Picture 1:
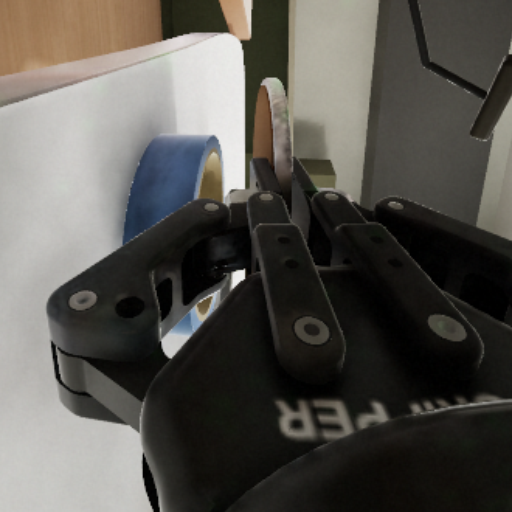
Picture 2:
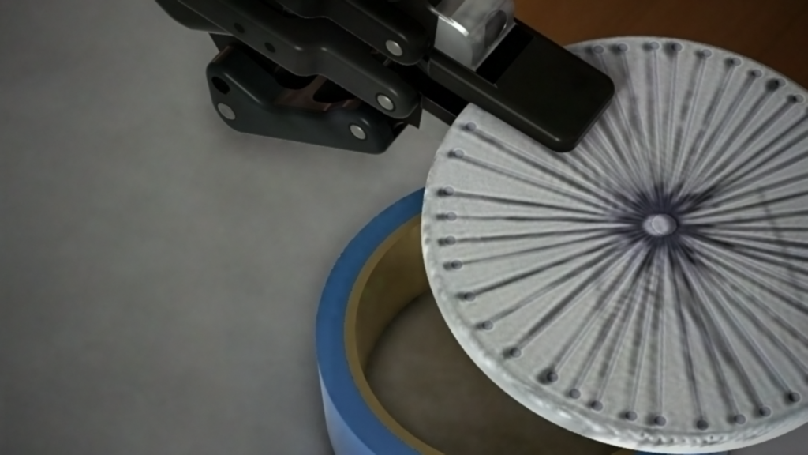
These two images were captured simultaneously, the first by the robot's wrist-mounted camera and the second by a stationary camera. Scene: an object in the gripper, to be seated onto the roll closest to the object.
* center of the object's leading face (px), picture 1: (260, 177)
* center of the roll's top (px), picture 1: (211, 229)
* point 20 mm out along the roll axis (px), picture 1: (251, 232)
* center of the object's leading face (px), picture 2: (658, 243)
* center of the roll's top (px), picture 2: (528, 326)
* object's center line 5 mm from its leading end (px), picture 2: (661, 231)
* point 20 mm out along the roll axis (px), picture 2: (528, 271)
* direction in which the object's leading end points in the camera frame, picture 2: [-0.05, 0.54, 0.84]
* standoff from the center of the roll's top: 23 mm
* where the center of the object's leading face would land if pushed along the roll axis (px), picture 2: (653, 306)
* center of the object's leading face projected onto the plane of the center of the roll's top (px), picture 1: (216, 175)
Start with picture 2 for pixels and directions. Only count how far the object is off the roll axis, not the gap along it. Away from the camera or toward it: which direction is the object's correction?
Toward the camera.
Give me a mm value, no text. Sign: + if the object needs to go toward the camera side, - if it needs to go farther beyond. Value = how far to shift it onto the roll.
7
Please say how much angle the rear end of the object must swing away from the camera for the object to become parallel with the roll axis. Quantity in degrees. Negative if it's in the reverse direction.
+5.8
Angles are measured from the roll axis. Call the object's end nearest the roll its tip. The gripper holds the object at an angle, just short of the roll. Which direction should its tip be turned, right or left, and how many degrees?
Right, 6.3 degrees
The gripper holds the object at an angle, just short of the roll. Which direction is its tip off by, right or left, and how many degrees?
Left, 6.3 degrees
